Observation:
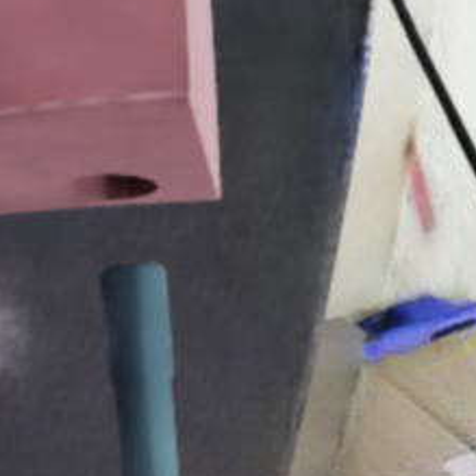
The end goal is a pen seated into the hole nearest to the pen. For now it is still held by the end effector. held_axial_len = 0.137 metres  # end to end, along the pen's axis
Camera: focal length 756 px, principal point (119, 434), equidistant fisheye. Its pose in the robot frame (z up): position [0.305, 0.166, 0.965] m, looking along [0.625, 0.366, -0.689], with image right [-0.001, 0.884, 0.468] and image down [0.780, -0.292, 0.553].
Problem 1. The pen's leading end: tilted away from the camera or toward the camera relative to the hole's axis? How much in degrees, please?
Toward, 9 degrees

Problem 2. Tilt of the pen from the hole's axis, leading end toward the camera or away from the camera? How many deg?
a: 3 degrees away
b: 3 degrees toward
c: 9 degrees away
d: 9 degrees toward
d

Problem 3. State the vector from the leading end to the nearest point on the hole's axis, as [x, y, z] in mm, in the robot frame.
[-5.1, -6.6, 4.9]

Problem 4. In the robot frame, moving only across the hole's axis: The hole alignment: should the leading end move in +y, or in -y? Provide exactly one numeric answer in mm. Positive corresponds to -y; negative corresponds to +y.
+7

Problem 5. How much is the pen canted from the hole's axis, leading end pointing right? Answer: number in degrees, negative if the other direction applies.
-4

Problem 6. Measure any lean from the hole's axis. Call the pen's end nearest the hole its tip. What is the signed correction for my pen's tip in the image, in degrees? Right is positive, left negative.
4°

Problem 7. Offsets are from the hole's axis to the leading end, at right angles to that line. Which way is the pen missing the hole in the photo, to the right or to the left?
It's missing it to the right.

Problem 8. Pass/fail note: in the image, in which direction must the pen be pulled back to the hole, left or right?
Left

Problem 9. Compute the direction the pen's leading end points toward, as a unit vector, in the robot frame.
[-0.89, 0.13, -0.43]

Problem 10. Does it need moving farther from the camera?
No.

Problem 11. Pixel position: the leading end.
(131, 263)

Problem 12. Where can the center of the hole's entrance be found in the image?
(108, 188)

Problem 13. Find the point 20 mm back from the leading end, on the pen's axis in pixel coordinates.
(141, 381)

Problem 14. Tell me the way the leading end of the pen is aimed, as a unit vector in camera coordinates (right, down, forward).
[-0.09, -0.97, -0.21]

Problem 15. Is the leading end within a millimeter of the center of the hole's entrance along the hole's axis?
No

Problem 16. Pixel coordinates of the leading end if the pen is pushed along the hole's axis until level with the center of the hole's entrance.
(130, 201)
